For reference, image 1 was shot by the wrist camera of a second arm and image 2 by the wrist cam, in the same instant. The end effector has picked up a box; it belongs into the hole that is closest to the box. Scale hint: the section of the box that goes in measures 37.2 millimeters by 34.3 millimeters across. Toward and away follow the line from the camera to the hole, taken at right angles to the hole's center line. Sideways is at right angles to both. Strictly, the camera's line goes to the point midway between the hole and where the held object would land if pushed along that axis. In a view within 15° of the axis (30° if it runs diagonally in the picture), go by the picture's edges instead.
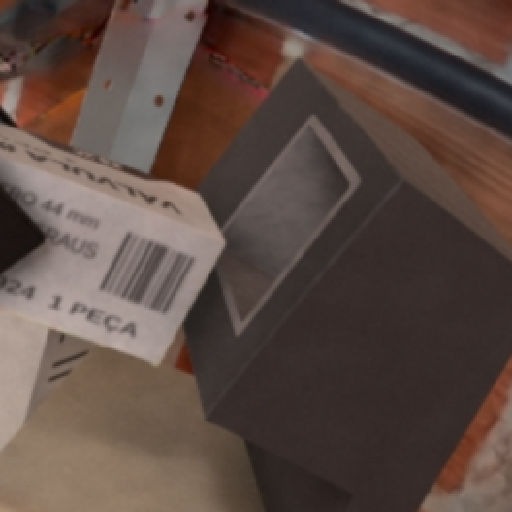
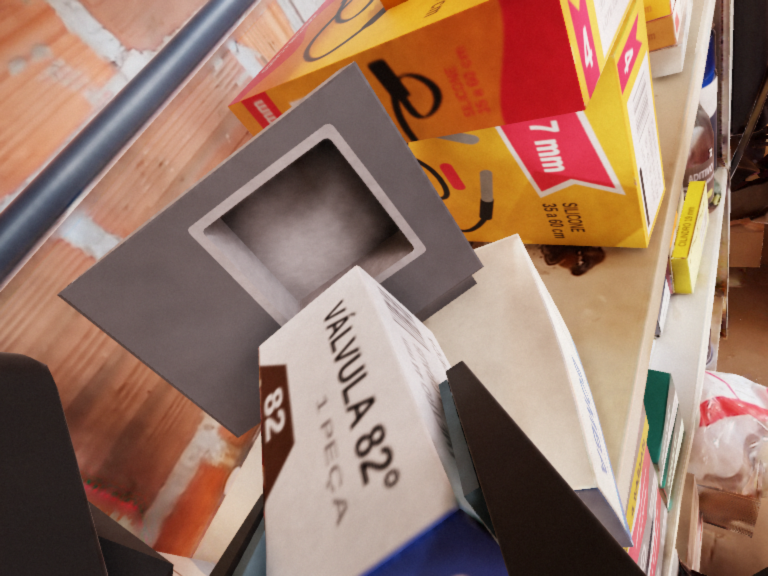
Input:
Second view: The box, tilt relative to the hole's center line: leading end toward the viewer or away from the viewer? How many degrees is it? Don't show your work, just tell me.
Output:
4.8° toward
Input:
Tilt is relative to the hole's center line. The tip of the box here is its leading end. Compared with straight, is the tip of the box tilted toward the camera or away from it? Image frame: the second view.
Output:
The tip is tilted 4.8° toward the camera.
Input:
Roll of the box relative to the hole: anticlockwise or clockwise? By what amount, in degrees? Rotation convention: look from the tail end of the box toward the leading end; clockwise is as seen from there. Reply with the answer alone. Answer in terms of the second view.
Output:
4.9° anticlockwise
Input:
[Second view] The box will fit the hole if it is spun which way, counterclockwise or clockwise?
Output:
clockwise
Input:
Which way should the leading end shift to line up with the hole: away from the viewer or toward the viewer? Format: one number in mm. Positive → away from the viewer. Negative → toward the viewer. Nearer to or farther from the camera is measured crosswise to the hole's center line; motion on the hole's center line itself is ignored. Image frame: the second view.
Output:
-28.4
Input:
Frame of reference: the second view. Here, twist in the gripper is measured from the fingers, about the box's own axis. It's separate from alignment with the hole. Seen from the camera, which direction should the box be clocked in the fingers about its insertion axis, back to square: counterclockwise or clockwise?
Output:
clockwise
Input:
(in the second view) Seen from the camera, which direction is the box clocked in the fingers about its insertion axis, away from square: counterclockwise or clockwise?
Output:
counterclockwise
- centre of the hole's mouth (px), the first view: (277, 217)
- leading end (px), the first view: (180, 277)
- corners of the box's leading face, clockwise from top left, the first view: (200, 194), (230, 243), (158, 369), (139, 305)
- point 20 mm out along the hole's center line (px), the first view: (203, 174)
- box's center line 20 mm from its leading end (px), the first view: (104, 247)
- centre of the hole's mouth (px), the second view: (314, 240)
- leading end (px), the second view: (349, 339)
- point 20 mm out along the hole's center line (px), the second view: (316, 267)
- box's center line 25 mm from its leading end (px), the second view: (366, 399)
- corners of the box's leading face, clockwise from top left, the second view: (257, 346), (360, 258), (432, 332), (340, 406)
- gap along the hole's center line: 6.5 mm
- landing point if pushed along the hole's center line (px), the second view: (347, 328)
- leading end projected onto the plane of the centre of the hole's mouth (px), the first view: (202, 288)
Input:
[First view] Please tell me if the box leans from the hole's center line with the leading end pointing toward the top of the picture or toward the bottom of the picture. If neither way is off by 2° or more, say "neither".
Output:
up
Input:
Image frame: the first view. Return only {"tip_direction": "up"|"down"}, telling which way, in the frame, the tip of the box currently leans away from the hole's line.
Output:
{"tip_direction": "up"}
